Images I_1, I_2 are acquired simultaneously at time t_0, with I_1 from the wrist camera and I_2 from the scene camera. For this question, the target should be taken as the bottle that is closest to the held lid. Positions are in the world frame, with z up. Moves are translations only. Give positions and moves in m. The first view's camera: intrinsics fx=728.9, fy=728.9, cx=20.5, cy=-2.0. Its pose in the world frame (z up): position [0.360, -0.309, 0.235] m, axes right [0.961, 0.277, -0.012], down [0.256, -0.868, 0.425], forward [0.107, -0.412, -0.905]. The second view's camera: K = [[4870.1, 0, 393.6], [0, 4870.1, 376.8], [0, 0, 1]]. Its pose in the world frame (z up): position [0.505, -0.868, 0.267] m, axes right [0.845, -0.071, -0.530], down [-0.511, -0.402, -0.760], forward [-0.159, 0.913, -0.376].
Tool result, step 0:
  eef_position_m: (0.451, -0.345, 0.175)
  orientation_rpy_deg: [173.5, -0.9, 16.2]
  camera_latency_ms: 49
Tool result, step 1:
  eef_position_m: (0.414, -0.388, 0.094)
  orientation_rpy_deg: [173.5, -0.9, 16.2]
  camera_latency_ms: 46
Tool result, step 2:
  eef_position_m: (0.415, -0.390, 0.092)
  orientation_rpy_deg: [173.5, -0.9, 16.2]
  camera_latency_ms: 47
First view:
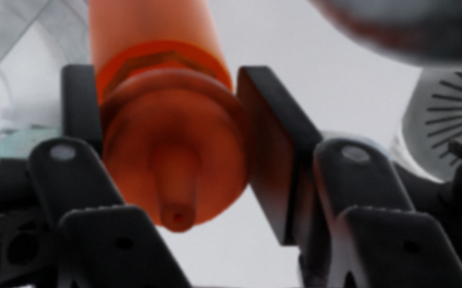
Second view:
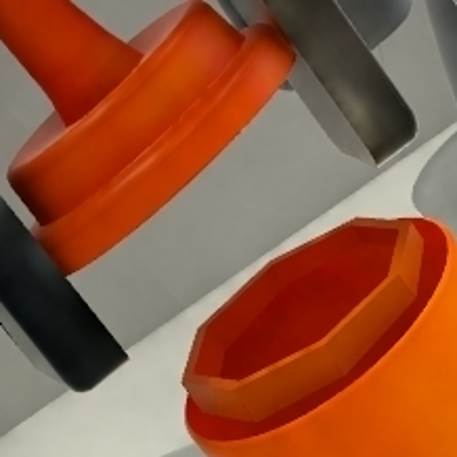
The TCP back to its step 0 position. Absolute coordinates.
(0.451, -0.345, 0.175)

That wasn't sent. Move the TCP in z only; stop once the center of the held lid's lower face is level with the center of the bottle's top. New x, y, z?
(0.415, -0.390, 0.073)
